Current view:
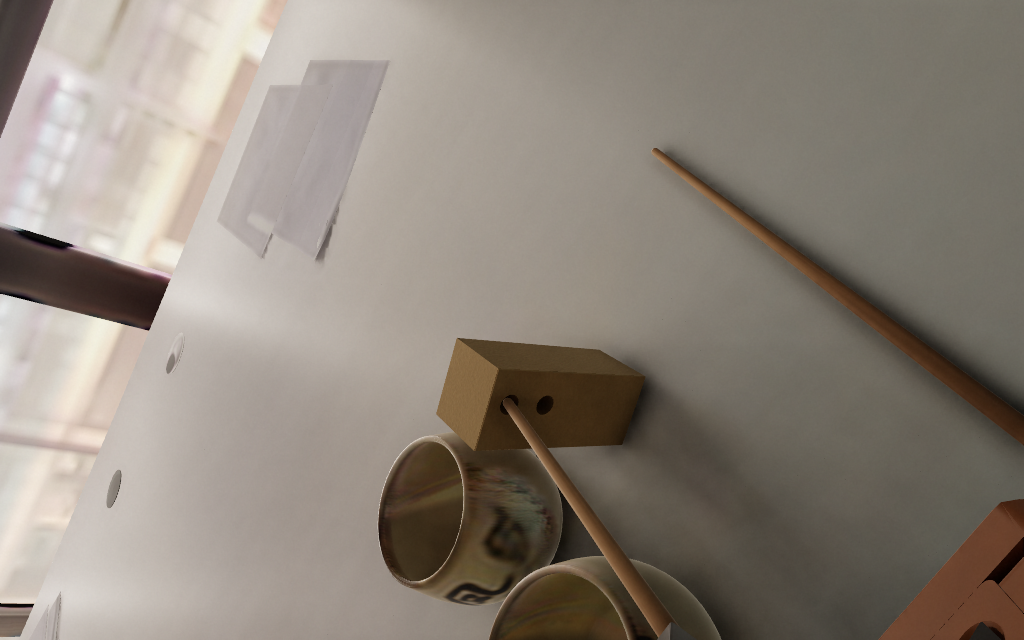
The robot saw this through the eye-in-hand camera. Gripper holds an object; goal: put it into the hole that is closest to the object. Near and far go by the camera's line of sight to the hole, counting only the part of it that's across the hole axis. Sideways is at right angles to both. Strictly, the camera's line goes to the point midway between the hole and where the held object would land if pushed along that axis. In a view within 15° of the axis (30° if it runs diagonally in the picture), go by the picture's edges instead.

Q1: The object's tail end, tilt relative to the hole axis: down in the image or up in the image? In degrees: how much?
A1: 11° down
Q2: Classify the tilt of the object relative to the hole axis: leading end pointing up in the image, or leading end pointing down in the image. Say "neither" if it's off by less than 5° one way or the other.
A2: up
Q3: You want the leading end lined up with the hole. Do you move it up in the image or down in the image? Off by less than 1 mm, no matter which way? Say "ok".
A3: ok
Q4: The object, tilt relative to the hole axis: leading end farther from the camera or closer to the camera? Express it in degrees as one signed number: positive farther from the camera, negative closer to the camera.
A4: 4
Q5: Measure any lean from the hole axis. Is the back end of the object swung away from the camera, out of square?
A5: No
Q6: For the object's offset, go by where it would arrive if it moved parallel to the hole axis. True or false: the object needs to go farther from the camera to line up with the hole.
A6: True
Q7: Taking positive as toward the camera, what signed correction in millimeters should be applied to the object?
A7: -3.2 mm
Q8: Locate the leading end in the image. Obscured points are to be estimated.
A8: [505, 400]
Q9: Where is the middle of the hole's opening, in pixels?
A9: [509, 404]
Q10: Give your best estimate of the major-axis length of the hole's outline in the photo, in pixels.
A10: 22
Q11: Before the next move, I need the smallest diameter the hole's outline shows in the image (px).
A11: 16
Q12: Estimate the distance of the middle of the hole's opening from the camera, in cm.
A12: 25.5 cm
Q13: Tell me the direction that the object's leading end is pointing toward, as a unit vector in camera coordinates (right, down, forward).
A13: [-0.39, -0.44, 0.81]
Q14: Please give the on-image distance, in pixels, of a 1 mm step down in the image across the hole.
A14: 2.7
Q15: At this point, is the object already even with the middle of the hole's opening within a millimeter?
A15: yes
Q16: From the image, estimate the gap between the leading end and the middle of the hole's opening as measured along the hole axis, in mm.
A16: 0.4
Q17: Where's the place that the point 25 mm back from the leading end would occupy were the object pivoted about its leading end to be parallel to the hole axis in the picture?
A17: [545, 431]
